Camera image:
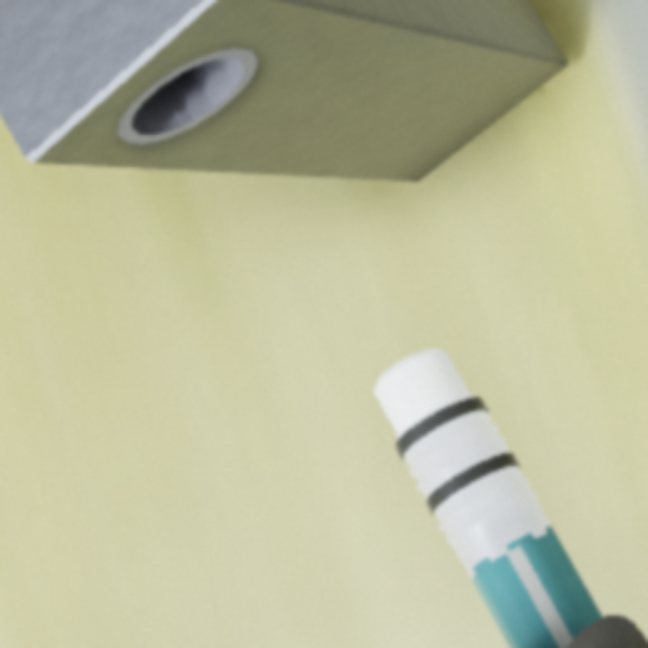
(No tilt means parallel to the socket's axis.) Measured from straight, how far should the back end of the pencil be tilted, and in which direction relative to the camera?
4.4°, away from the camera

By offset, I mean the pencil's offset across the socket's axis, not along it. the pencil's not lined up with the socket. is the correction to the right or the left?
to the left

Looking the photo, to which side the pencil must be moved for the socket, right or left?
Left

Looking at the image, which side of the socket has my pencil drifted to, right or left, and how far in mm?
Right, 3.7 mm

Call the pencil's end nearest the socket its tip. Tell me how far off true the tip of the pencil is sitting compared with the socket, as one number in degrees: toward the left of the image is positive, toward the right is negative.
-2.2°

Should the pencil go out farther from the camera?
No
